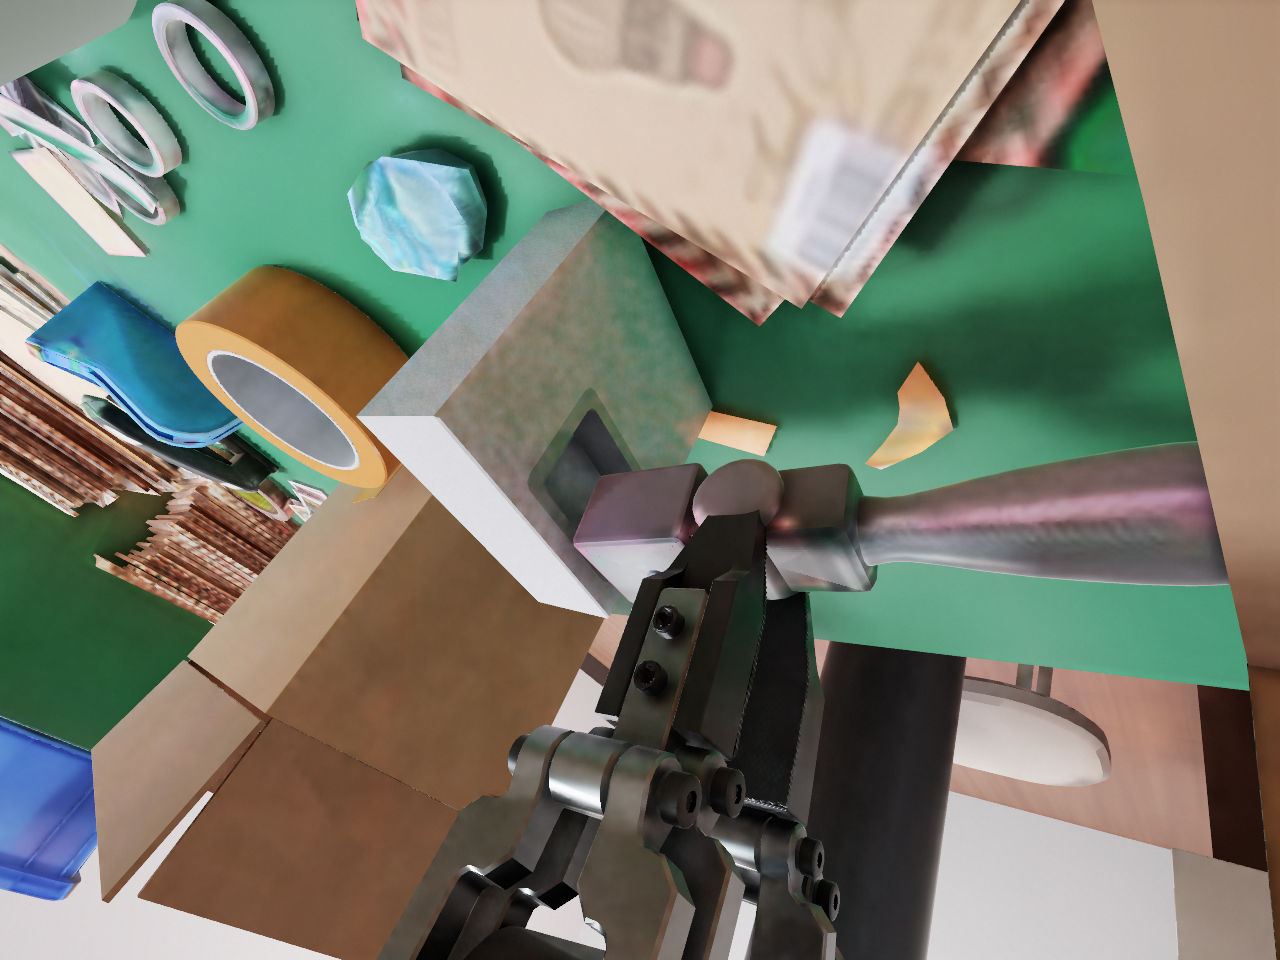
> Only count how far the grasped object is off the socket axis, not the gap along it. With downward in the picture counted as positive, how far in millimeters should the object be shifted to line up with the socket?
-14.0 mm
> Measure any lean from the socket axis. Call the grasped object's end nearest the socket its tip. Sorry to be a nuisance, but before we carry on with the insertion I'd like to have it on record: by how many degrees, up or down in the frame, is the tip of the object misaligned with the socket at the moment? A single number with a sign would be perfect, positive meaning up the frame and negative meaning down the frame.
-9°
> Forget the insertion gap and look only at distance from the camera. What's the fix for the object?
Move it toward the camera.
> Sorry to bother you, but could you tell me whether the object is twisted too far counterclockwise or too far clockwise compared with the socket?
Counterclockwise
